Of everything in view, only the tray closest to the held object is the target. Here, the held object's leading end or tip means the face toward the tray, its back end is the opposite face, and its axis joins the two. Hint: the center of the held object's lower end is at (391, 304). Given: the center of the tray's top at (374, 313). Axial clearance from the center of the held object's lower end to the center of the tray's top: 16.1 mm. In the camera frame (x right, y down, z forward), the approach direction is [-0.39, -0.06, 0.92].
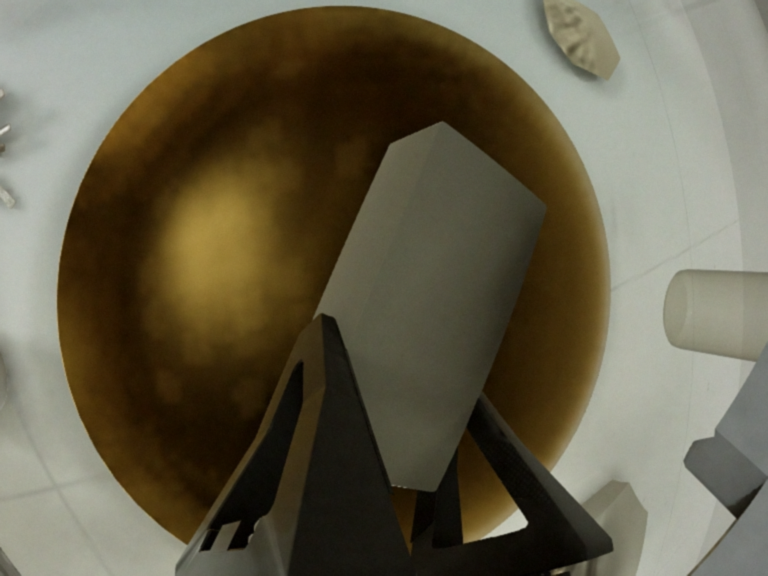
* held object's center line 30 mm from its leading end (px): (444, 316)
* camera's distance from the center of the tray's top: 15.3 cm
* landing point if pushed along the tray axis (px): (374, 300)
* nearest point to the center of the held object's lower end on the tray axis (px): (391, 318)
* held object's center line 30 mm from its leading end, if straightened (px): (435, 314)
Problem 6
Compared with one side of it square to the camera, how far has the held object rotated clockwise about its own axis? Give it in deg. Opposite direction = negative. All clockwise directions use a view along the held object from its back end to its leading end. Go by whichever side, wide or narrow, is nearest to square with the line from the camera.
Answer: +11
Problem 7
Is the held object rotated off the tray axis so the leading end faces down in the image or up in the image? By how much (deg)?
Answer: 0°
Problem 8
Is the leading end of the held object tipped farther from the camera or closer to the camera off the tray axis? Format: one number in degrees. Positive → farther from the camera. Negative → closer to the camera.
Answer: -6
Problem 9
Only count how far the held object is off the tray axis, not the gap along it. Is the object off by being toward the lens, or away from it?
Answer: Toward the lens, 1.5 mm.
